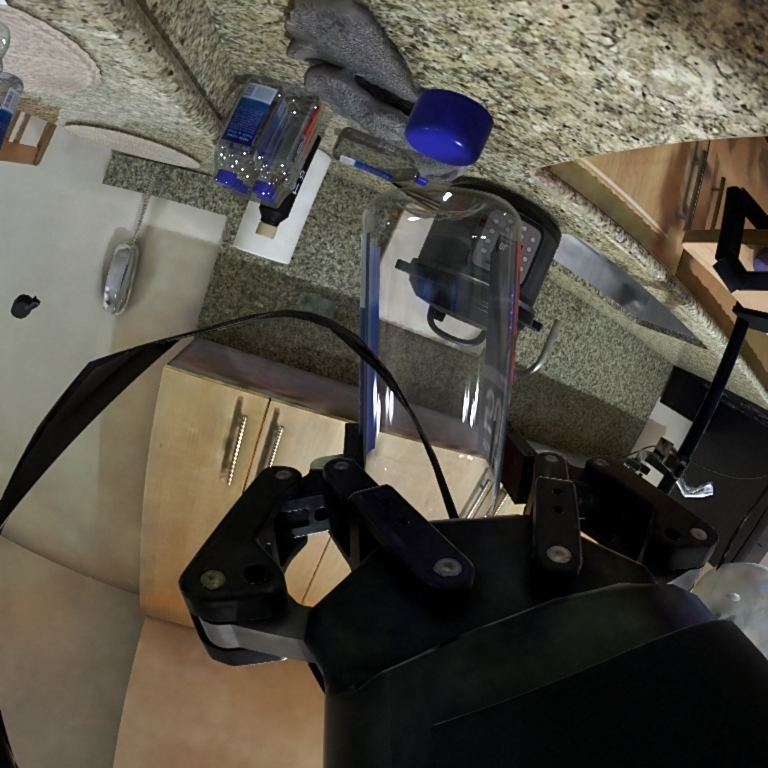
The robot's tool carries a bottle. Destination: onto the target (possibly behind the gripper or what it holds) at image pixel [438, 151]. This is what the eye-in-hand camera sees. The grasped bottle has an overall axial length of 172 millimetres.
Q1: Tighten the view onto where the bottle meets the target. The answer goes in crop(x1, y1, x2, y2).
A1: crop(240, 80, 600, 440)
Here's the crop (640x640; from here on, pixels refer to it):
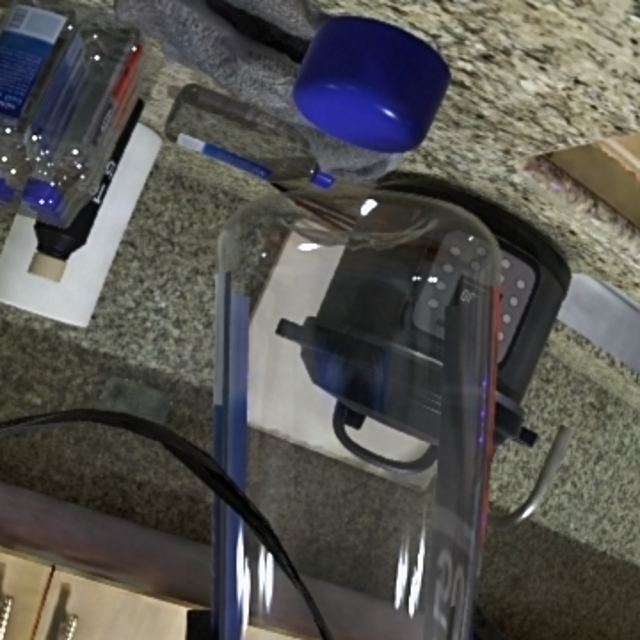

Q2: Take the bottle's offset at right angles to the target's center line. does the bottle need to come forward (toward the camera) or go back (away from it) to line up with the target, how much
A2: forward, 13.1 mm

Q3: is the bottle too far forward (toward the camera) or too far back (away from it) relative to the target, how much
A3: too far back, 13.1 mm

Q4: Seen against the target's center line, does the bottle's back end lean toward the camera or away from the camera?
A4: Toward
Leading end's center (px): (355, 214)
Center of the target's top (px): (352, 127)
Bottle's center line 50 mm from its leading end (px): (349, 426)
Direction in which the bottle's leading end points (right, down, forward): [0.02, -0.97, -0.24]
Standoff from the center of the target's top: 15.2 mm
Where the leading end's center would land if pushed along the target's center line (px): (379, 158)
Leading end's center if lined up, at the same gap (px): (326, 186)
